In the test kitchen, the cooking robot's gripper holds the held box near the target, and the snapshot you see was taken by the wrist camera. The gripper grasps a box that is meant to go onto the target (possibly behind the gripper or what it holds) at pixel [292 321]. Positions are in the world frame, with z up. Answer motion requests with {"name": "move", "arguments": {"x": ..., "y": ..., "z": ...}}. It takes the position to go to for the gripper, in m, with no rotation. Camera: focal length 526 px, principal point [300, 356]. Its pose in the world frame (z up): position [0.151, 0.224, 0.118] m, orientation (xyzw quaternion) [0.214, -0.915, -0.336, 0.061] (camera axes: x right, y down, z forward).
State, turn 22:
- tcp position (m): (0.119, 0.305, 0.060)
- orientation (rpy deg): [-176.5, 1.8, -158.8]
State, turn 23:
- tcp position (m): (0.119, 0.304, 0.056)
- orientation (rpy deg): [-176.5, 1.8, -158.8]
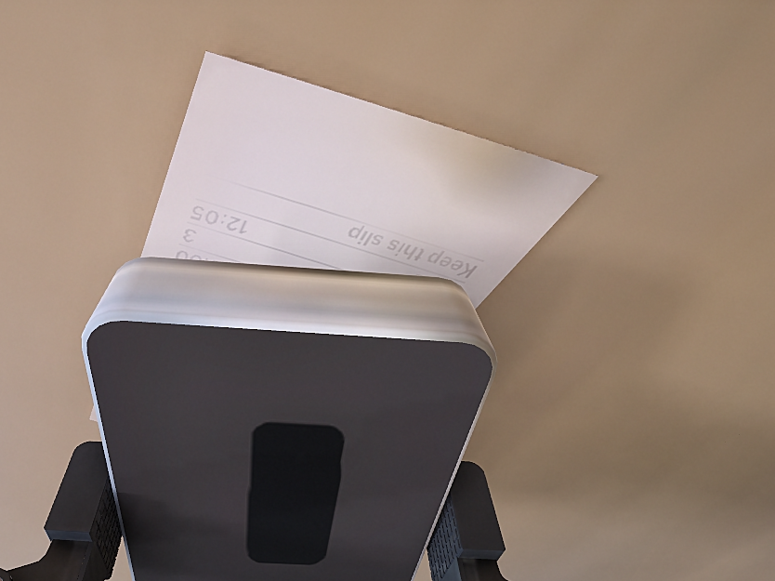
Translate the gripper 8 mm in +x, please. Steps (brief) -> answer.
Now at (0.119, 0.304, 0.056)
Move by (0.008, 0.000, 0.000)
x: 0.119 + 0.008 = 0.127
y: 0.304 + 0.000 = 0.304
z: 0.056 + 0.000 = 0.056
Final answer: {"name": "move", "arguments": {"x": 0.127, "y": 0.304, "z": 0.056}}
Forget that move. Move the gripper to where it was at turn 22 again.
{"name": "move", "arguments": {"x": 0.119, "y": 0.305, "z": 0.060}}
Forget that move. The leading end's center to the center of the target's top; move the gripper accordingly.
{"name": "move", "arguments": {"x": 0.121, "y": 0.298, "z": 0.017}}
